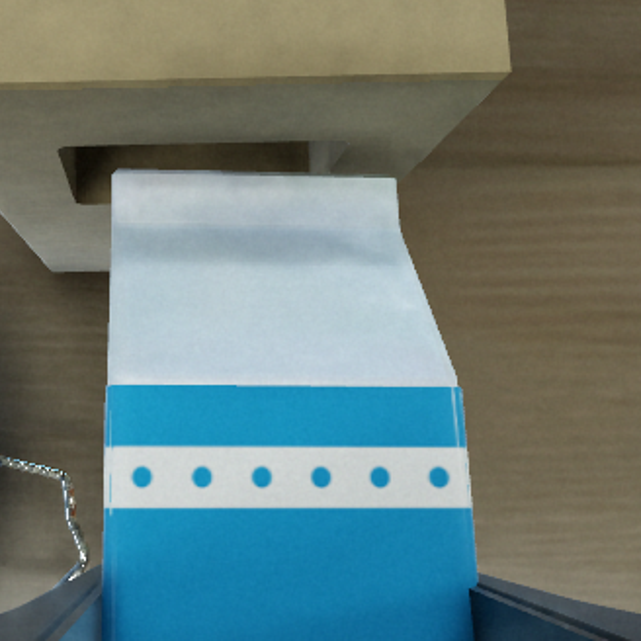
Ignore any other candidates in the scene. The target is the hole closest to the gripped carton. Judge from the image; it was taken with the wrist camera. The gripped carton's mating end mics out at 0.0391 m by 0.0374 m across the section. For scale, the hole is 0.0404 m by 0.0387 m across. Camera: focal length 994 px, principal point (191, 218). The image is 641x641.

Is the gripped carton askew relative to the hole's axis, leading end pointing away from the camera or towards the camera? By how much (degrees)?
away, 4.6°
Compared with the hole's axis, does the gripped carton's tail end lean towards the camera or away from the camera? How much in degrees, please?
towards, 4.6°
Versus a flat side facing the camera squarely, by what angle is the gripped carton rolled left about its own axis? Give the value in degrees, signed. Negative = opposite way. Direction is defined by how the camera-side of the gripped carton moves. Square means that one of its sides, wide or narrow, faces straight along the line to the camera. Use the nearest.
-7.6
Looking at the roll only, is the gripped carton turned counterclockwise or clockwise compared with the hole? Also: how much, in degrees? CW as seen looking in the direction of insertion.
clockwise, 2.6°
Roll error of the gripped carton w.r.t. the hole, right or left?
right
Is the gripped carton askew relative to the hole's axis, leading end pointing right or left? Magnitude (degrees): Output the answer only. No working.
right, 0.8°
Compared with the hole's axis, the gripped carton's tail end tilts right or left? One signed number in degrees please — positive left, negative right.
0.8
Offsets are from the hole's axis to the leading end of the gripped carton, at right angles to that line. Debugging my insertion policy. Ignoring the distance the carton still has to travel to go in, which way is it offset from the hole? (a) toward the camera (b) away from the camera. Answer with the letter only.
a
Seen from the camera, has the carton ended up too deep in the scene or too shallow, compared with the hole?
Too shallow
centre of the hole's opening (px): (197, 176)
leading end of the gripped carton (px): (254, 171)
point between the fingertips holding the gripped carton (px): (258, 591)
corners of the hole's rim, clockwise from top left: (50, 146), (351, 139), (311, 199), (77, 204)
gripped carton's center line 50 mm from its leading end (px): (266, 566)
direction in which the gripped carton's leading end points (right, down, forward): [-0.01, -0.96, 0.26]
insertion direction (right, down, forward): [-0.03, -0.98, 0.19]
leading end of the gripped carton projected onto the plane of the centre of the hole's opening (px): (253, 144)
